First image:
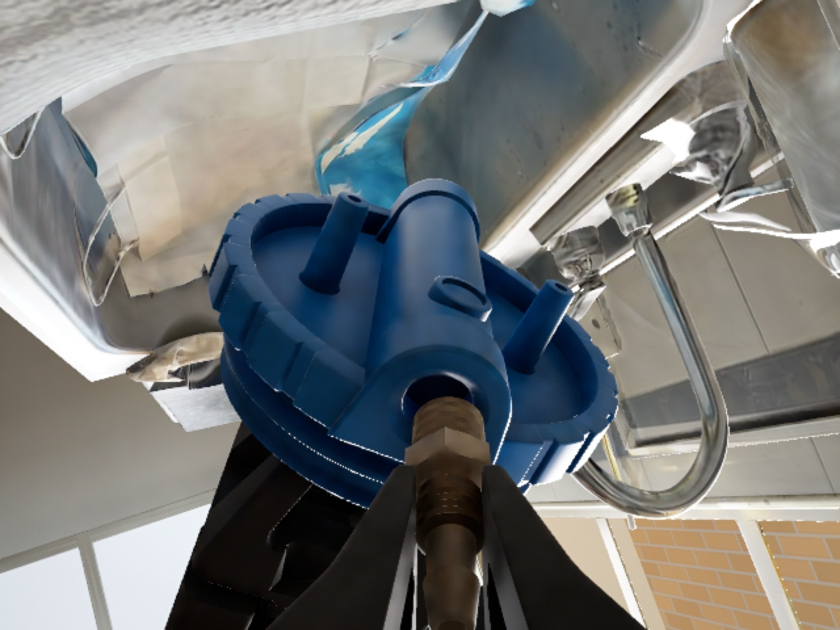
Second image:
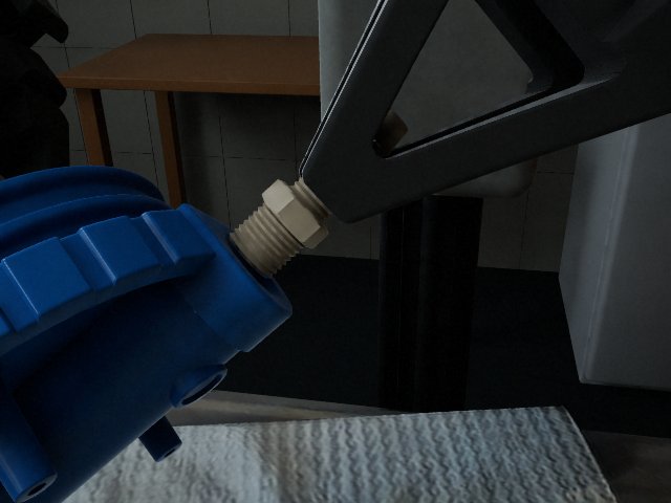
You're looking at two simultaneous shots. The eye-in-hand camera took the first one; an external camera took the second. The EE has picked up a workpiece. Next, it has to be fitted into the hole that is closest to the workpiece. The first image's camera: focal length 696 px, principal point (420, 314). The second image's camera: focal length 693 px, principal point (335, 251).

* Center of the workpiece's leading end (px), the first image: (448, 423)
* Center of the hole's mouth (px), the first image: (437, 411)
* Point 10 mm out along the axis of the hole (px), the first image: (438, 444)
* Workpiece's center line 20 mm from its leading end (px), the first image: (449, 499)
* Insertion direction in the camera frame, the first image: [0.01, -0.45, 0.89]
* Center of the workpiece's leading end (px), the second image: (248, 257)
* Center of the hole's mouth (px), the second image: (252, 265)
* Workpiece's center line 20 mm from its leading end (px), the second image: (315, 196)
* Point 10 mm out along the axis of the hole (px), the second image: (286, 236)
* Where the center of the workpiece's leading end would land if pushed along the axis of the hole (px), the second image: (245, 259)
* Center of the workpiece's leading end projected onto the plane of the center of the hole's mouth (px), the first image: (448, 421)

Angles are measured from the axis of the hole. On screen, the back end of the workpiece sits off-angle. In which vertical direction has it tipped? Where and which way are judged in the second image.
Up

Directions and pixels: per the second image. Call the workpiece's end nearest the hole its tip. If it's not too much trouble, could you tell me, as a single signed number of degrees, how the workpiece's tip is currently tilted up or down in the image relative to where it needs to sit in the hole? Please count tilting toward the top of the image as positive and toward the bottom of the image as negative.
-2°

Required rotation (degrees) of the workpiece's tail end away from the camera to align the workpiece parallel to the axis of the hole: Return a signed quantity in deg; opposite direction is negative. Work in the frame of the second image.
-1

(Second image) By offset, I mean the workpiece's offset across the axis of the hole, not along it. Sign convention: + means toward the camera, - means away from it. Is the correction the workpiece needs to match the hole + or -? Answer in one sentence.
The correction is -.

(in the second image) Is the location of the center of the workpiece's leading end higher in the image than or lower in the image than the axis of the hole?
Higher
